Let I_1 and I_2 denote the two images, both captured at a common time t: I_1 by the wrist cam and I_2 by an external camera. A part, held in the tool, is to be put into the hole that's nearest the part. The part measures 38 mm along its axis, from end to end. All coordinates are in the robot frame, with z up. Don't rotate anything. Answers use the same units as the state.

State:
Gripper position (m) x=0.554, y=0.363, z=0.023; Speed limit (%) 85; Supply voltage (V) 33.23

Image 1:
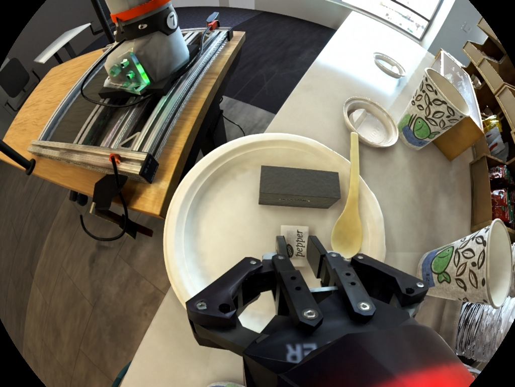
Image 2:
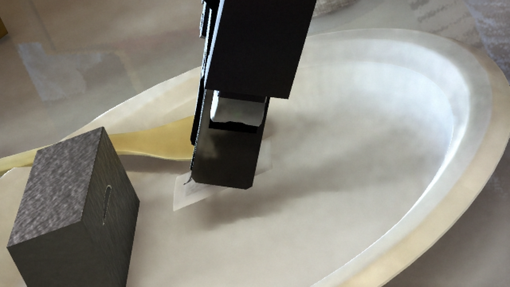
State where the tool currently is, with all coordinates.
x=0.554, y=0.363, z=0.023
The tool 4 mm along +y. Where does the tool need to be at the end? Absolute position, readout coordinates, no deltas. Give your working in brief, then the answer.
Now at x=0.554, y=0.363, z=0.023
Move by x=0.000, y=0.004, z=0.000
x: 0.554 + 0.000 = 0.554
y: 0.363 + 0.004 = 0.367
z: 0.023 + 0.000 = 0.023
Answer: x=0.554, y=0.367, z=0.023
